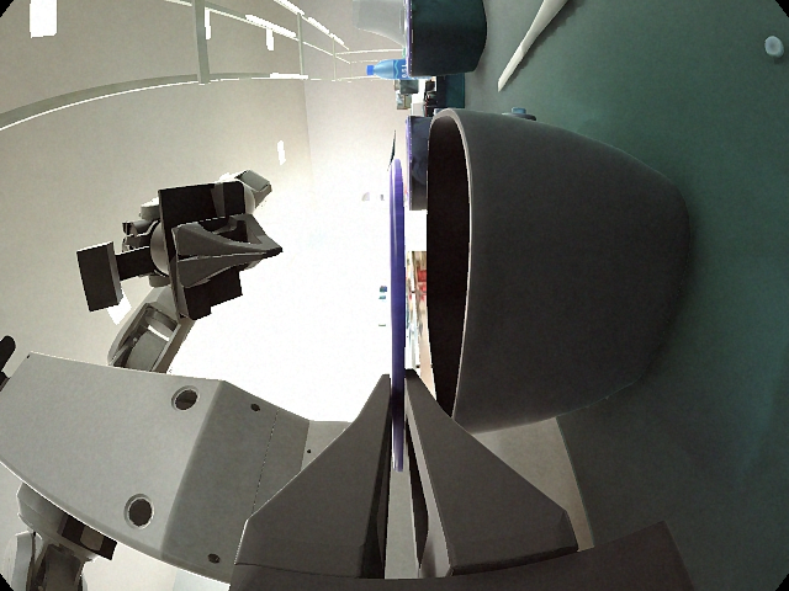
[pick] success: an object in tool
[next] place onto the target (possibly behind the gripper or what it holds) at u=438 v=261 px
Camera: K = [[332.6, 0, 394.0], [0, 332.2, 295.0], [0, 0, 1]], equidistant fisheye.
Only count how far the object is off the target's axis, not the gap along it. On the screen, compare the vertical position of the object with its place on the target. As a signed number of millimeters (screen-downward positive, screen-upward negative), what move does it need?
-21.9 mm
